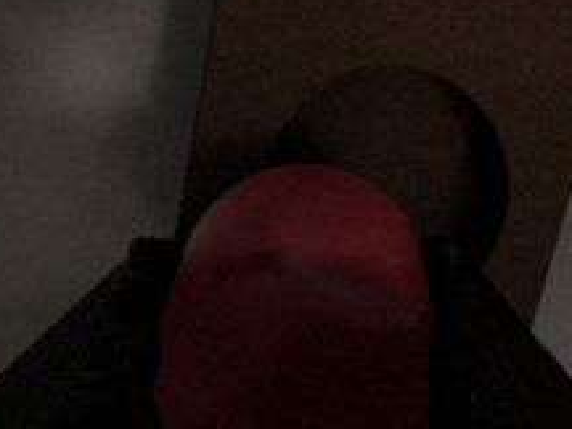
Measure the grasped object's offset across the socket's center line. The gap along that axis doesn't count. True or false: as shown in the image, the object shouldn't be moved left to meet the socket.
True
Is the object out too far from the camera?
Yes
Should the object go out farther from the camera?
No
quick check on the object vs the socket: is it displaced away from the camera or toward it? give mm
away from the camera, 5.9 mm
